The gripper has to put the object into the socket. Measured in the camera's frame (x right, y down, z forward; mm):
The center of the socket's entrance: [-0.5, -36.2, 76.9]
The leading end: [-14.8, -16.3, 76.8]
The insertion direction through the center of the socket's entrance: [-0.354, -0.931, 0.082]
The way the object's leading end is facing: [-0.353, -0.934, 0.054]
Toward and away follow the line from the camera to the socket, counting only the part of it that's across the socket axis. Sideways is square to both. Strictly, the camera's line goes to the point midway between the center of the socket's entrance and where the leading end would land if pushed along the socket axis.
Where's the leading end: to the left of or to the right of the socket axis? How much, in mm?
Left, 20.5 mm

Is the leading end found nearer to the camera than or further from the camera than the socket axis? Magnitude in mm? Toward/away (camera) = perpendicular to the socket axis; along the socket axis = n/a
Further, 0.3 mm

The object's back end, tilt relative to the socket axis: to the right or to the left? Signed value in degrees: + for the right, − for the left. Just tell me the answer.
-0.2

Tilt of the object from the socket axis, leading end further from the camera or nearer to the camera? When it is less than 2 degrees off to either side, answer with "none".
none
